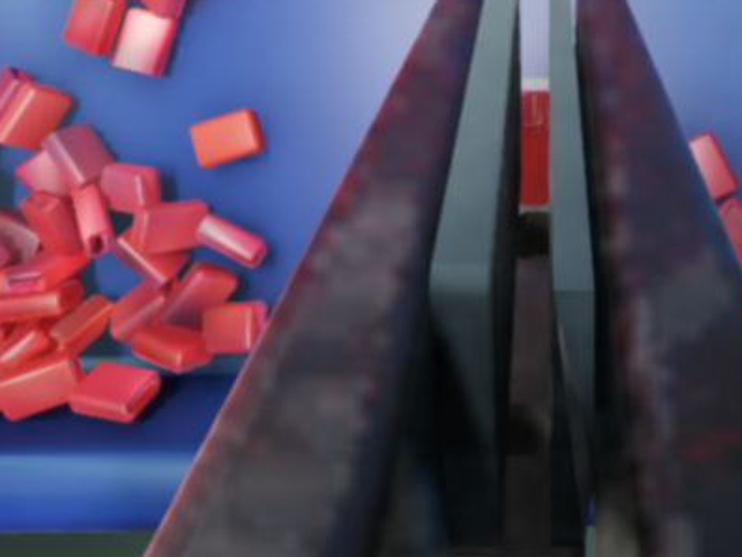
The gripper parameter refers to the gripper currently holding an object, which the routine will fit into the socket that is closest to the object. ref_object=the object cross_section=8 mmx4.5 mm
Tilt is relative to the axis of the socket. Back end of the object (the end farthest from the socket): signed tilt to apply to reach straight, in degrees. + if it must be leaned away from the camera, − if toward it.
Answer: 9°
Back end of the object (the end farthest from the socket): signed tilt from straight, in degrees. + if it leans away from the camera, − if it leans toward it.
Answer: -9°
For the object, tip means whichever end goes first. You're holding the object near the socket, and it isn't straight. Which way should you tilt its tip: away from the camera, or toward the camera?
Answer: toward
